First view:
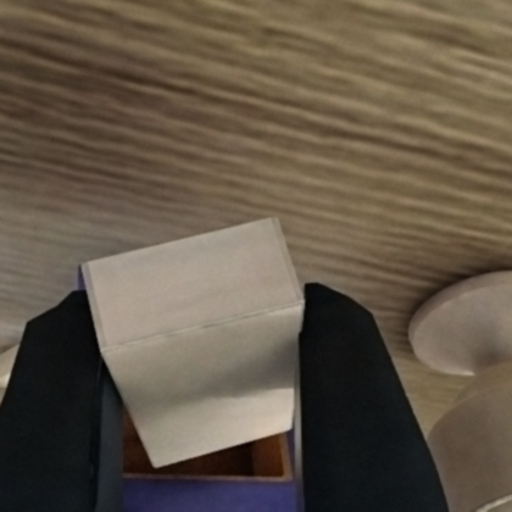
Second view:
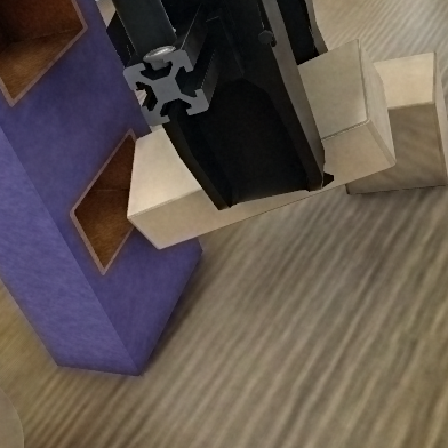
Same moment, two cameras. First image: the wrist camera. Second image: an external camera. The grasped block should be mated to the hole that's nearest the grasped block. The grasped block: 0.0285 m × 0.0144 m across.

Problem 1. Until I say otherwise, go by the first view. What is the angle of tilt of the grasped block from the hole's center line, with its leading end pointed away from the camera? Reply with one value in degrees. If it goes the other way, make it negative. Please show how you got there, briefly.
Leading end at (212, 416)
50 mm back along its center line: (196, 312)
If it were straight, that would be at (266, 252)
The difference has a component of 68.3 px closer to the camera
At about 5.04 px/mm, that's 68.3 / 5.04 = 13.6 mm
Its tail end leans asin(13.6 / 50) = 16° that way, so its leading end points farther from the camera
Answer: +16

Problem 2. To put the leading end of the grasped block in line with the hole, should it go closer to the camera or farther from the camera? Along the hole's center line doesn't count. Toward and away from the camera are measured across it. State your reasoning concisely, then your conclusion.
The first view: leading end at (212, 416), hole at (199, 431)
The second view: leading end at (145, 193), hole at (118, 199)
Let g be the gap along the axis, d the offset away from the first view's camera, and s the offset to the right in the first view
s ≈ 1.7 mm
In the first view it looks 3.6 mm out along the axis: 0.51 g + 0.86 d - 0.01 s = 3.6
In the second view it looks 7.2 mm out along the axis: 0.82 g + 0.19 d - 0.54 s = 7.2
Solving: g = 10.3 mm, d = -1.9 mm
Answer: Farther

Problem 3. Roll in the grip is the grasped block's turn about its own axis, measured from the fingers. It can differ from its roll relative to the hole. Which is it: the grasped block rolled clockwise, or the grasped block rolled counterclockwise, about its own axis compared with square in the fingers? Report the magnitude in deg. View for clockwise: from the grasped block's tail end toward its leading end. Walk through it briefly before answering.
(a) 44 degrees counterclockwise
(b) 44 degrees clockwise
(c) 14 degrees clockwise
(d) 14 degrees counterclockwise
Across its leading end, its midline runs from (143, 434) to (281, 397)
Square in the fingers, that would run from (141, 418) to (284, 413)
So it's rolled about 14° counterclockwise
Answer: d

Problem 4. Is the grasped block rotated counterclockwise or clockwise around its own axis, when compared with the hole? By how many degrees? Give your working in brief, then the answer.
Across its leading end, its midline runs from (143, 434) to (281, 397)
Matched to the hole, that would run from (141, 420) to (284, 411)
So it's rolled about 12° counterclockwise
Answer: Counterclockwise, 12 degrees
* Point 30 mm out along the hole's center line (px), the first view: (224, 350)
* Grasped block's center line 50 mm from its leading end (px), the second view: (330, 117)
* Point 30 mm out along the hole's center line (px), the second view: (219, 195)
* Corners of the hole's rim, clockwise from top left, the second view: (130, 132), (155, 188), (104, 270), (73, 211)
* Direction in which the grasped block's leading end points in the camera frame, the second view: [-0.80, 0.32, 0.50]
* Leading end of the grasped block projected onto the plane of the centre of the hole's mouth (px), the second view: (113, 194)
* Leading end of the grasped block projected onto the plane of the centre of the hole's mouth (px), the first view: (204, 441)

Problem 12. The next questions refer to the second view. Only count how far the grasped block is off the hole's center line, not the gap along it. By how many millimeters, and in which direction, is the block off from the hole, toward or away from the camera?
2.1 mm toward the camera

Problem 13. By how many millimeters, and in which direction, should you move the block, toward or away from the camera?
2.1 mm away from the camera
